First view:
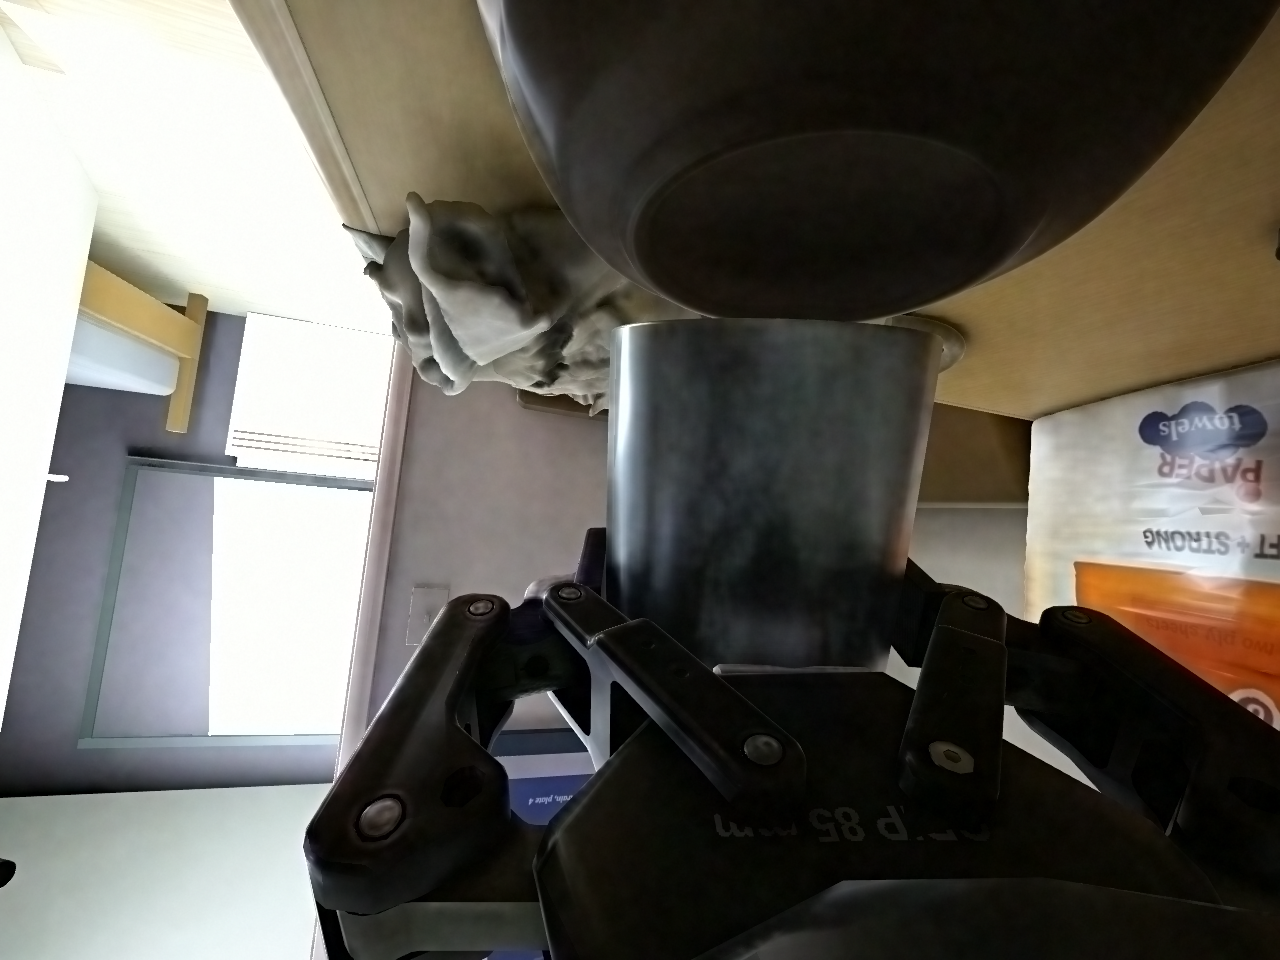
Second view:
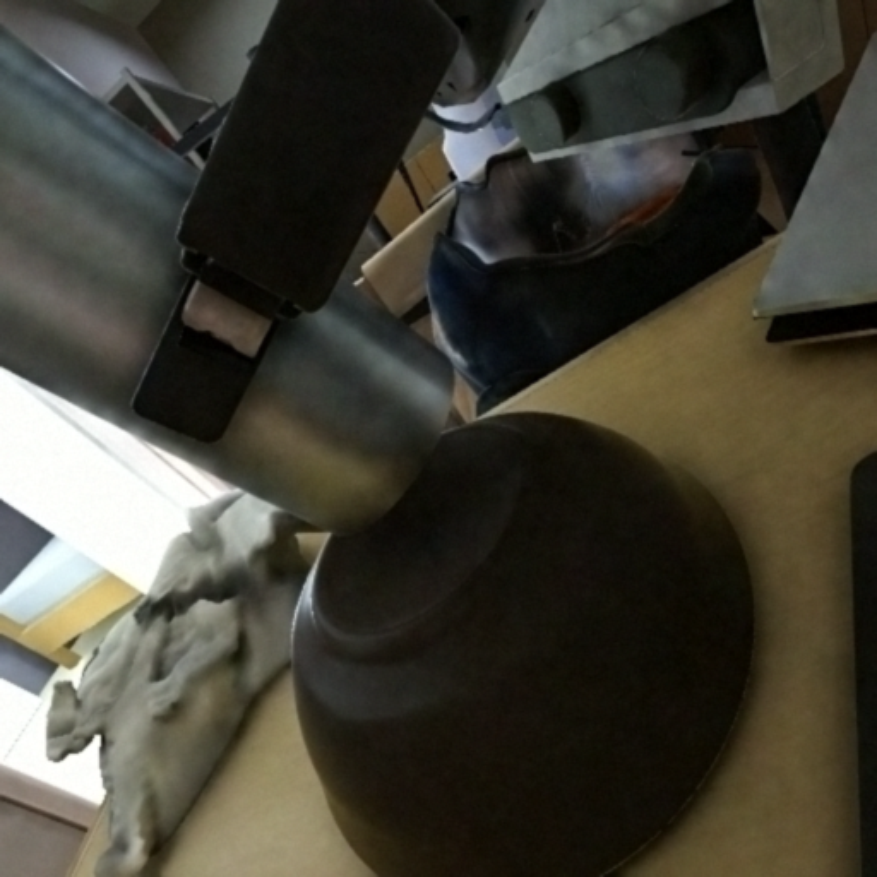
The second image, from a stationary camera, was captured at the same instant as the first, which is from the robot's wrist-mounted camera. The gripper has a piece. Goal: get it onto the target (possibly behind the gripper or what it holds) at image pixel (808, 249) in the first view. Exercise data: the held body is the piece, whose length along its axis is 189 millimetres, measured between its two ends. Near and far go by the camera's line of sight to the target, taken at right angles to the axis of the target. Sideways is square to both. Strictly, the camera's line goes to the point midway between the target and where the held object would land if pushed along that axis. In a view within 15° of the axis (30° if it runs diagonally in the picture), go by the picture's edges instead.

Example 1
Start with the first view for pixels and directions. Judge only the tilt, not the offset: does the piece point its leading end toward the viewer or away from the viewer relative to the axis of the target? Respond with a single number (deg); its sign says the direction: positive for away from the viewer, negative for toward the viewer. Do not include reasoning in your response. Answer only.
-15
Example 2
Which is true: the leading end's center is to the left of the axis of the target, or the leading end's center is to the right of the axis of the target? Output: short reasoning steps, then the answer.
Leading end at (765, 338), target at (808, 249)
Gap along the axis ≈ 30.7 mm
Pushed straight on, it lands at (774, 225)
Its miss has a component of 35.5 px to the left
Scale that way ≈ 3.8 px/mm
Offset = 35.5 / 3.8 = 9.3 mm
So: Left
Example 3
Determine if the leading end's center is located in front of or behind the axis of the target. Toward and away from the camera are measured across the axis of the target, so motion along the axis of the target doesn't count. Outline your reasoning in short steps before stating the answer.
The first view: leading end at (765, 338), target at (808, 249)
The second view: leading end at (384, 439), target at (417, 520)
Let g be the gap along the axis, d the offset away from the first view's camera, and s the offset to the right in the first view
s ≈ -9.3 mm
In the first view it looks 20.5 mm out along the axis: 0.87 g + 0.49 d + 0.02 s = 20.5
In the second view it looks 11.9 mm across the axis (right is positive): -1.0 d + 0.08 s = 11.9
Solving: g = 30.9 mm, d = -12.6 mm
So: In front
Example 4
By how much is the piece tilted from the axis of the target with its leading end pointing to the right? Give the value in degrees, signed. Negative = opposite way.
1
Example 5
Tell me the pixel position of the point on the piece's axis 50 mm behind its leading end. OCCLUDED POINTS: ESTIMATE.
(748, 523)
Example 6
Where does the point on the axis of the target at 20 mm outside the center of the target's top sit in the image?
(803, 317)
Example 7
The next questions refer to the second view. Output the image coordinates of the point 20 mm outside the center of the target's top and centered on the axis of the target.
(386, 487)
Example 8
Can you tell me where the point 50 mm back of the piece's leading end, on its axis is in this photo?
(267, 367)
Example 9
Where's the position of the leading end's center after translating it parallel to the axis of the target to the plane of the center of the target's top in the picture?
(429, 490)
